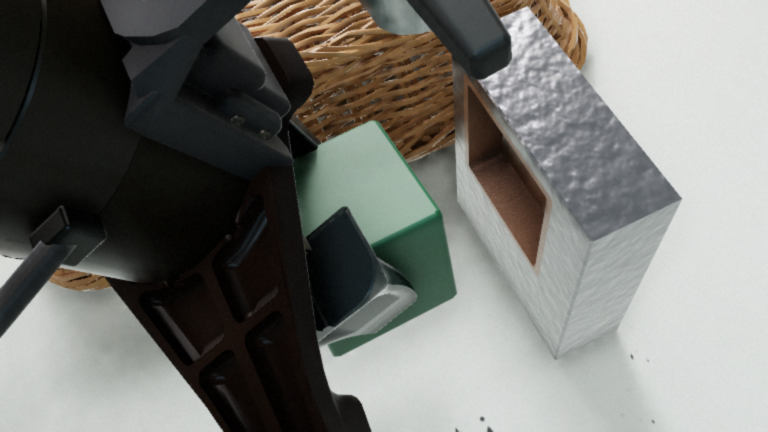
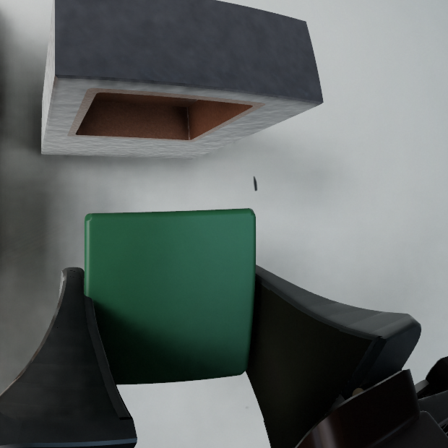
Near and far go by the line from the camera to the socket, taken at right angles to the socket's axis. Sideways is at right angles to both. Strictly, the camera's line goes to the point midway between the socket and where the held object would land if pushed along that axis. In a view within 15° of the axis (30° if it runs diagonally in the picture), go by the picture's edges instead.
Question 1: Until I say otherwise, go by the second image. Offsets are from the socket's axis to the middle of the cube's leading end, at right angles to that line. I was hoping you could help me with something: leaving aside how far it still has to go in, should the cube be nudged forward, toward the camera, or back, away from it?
back
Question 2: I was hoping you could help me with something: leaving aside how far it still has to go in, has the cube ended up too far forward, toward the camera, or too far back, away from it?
forward
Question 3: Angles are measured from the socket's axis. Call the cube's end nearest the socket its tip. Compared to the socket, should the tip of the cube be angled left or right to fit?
Right.
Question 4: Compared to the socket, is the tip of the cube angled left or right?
Left.
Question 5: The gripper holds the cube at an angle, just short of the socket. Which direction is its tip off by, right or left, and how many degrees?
Left, 2 degrees
